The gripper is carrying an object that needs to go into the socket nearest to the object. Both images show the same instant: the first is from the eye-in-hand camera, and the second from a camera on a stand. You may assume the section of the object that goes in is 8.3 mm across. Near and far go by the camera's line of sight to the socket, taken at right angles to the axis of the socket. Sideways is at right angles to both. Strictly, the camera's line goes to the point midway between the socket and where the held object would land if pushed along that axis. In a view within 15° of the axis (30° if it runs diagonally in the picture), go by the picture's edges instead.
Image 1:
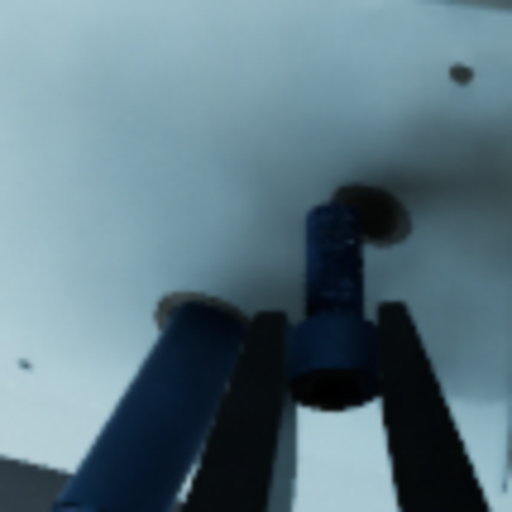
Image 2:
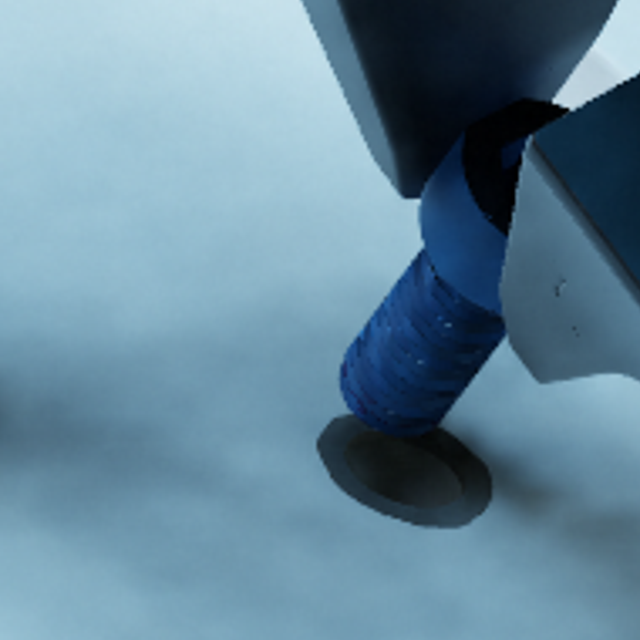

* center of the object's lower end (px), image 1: x=333, y=216
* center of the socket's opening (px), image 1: x=370, y=216
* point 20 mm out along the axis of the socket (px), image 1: x=324, y=314
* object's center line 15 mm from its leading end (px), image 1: x=334, y=303
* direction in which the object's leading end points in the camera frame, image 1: [-0.09, -0.77, 0.63]
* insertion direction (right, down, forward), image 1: [0.24, -0.63, 0.74]
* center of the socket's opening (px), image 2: x=405, y=468
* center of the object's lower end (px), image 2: x=393, y=386
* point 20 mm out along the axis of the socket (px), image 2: x=488, y=240
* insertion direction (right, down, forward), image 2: [-0.32, 0.78, 0.53]
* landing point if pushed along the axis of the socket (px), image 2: x=379, y=424
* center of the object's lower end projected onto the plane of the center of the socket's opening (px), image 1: x=340, y=201
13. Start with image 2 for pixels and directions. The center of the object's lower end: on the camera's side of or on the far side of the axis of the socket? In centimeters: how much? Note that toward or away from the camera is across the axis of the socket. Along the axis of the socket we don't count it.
0.41 cm to the far side
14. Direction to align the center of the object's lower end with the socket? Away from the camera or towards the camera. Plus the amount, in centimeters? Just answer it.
0.41 cm towards
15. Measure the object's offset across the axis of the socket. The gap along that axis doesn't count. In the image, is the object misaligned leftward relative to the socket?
Yes
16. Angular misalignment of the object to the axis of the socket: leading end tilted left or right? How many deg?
11° left
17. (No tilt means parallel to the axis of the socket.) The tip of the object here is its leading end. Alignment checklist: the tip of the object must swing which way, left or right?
right
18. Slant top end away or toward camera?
away
